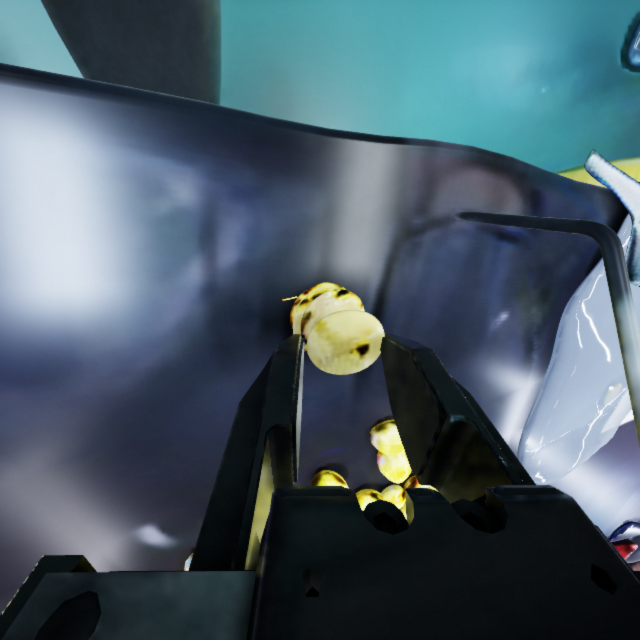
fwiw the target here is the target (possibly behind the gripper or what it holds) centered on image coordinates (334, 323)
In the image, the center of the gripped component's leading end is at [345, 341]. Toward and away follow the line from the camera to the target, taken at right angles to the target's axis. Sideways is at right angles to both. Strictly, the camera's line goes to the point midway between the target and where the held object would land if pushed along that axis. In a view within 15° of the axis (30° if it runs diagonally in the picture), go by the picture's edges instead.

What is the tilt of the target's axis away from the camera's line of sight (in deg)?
33.4°

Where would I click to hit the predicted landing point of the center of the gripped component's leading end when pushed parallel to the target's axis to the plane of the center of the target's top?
[330, 327]

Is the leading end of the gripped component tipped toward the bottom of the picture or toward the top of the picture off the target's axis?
Up

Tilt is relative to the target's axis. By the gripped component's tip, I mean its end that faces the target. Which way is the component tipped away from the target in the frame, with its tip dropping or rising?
rising

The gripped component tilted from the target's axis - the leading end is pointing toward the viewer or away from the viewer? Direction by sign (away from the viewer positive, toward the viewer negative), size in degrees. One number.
3.2

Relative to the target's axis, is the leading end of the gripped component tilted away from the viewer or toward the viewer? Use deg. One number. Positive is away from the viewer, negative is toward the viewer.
3.2

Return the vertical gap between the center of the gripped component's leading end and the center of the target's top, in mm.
15.7 mm

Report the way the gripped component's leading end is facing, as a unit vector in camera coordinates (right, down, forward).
[-0.12, -0.52, 0.85]

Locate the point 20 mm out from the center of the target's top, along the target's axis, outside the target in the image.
[355, 341]
